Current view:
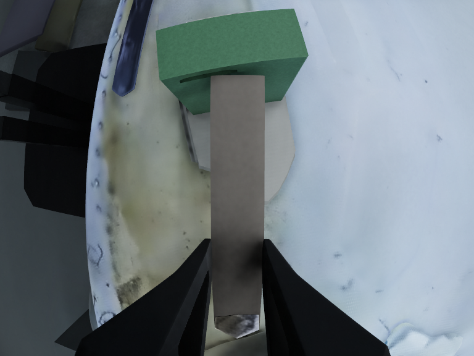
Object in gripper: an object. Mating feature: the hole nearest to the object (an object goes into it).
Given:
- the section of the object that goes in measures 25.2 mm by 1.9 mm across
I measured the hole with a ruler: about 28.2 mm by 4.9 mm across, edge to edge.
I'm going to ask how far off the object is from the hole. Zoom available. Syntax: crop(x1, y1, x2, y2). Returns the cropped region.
crop(100, 0, 370, 270)
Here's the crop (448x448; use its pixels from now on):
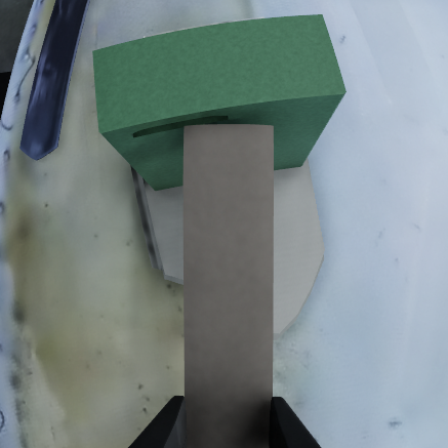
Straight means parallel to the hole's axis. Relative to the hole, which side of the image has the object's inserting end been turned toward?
Right
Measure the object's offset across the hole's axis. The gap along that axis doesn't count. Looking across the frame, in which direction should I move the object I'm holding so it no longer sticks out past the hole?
To the left.
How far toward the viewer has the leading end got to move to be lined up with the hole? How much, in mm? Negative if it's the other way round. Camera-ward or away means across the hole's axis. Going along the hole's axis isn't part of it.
0
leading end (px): (228, 125)
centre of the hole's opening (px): (179, 125)
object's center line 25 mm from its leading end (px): (228, 211)
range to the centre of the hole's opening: 11.8 cm
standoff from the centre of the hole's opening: 3 mm
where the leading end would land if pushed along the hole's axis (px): (226, 116)
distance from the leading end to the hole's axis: 14 mm
